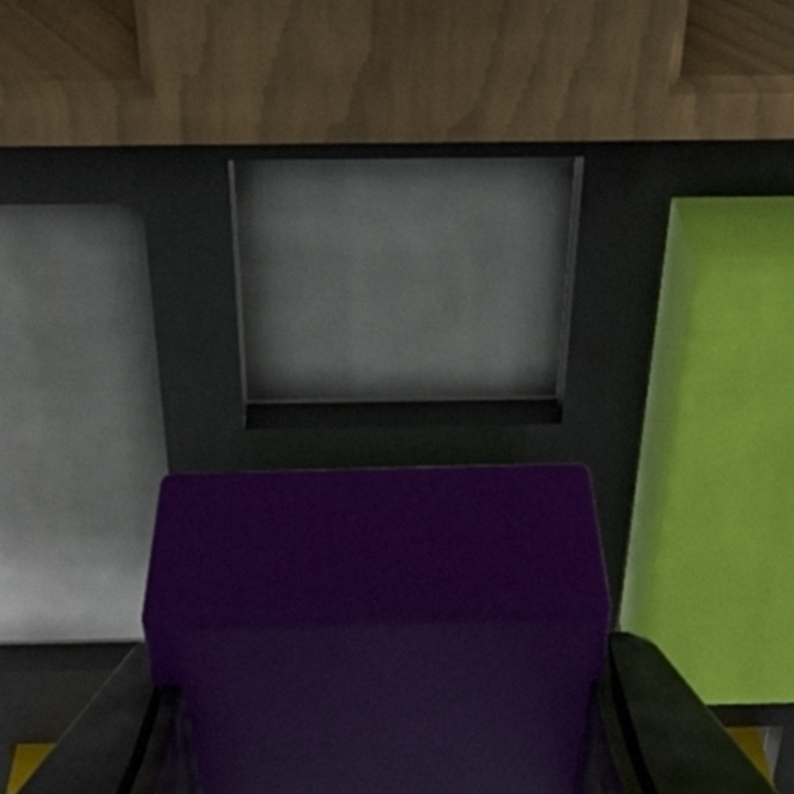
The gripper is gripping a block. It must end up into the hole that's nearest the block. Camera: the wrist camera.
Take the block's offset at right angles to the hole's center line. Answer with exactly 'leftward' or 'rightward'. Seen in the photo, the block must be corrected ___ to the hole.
rightward

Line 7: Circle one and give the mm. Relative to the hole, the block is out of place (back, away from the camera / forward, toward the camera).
Forward, toward the camera, 1 mm

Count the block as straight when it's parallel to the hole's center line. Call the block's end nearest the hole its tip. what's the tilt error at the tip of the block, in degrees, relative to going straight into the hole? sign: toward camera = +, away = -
+6°
